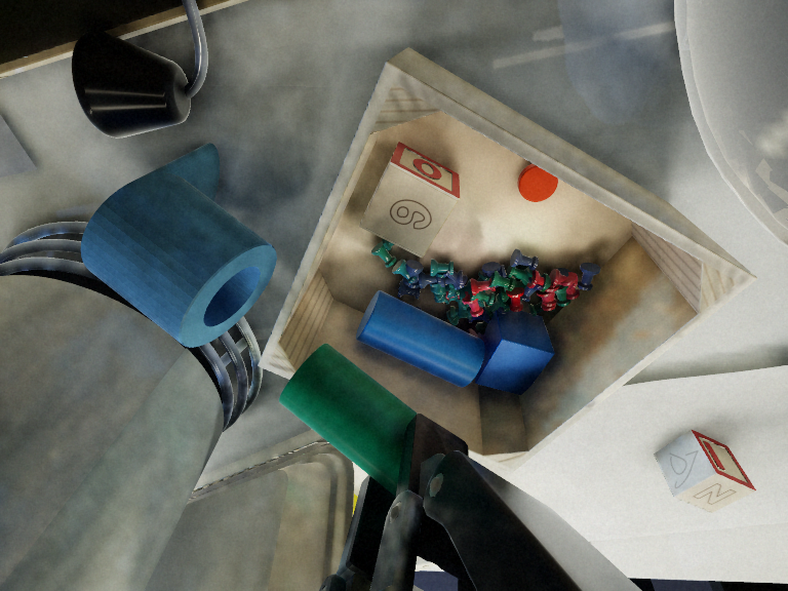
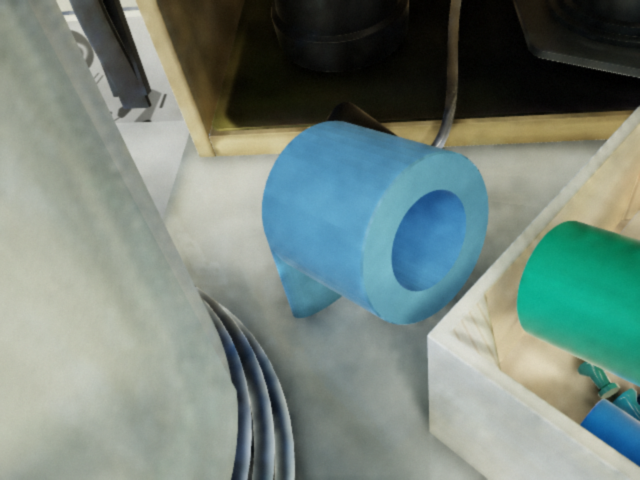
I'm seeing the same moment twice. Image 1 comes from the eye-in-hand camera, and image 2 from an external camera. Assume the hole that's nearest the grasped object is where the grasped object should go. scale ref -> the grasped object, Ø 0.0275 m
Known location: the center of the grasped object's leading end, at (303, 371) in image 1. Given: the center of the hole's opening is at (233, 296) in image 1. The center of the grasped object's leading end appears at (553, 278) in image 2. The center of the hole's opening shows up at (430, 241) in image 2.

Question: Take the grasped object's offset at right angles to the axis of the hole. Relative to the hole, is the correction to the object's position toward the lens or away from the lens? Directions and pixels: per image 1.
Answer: Away from the lens

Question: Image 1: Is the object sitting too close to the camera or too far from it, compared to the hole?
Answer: Too close

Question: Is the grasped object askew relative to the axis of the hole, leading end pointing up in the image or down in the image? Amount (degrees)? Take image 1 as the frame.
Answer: 0°

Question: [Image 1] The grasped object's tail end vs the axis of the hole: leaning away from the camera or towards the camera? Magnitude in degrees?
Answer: 1° towards

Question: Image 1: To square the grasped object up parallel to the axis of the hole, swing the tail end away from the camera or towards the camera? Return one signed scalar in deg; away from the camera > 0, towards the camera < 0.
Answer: 1
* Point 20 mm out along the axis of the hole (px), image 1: (272, 327)
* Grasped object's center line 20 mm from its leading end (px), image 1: (345, 404)
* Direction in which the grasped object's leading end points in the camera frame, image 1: [-0.80, -0.60, 0.09]
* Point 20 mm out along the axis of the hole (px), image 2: (488, 265)
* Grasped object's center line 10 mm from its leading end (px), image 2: (594, 294)
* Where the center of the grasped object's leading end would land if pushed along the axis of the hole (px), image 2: (421, 225)
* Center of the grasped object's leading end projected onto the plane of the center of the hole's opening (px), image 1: (219, 306)
